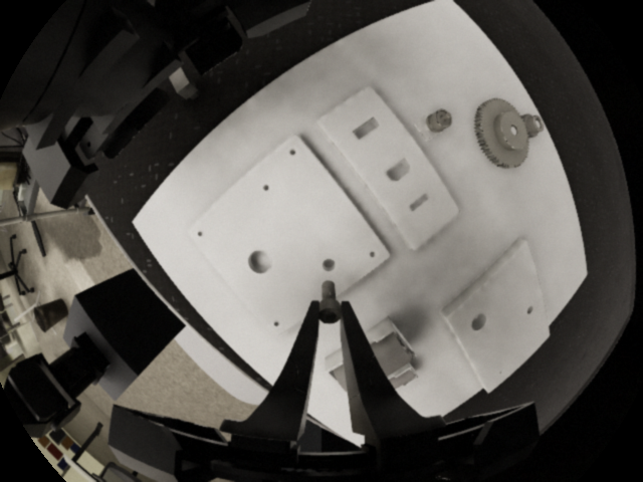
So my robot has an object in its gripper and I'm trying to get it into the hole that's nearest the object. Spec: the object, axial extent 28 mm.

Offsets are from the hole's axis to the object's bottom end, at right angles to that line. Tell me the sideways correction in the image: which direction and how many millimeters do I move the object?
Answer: Right, 1.8 mm

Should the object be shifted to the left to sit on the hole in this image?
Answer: No

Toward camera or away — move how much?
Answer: 7.2 mm toward the camera.

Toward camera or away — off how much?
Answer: 7.2 mm away from the camera.

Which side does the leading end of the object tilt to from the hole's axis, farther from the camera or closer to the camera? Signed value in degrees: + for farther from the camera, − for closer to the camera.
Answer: -16

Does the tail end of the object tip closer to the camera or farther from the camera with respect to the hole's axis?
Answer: Farther
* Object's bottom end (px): [328, 285]
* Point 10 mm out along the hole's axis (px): [329, 269]
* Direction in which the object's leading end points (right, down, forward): [-0.01, -0.45, 0.89]

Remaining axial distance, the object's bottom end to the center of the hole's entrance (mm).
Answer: Can't tell exactly from this far: about 5 to 23 mm. A closer look would settle it.
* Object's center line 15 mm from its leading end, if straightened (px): [328, 294]
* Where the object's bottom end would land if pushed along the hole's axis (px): [327, 275]
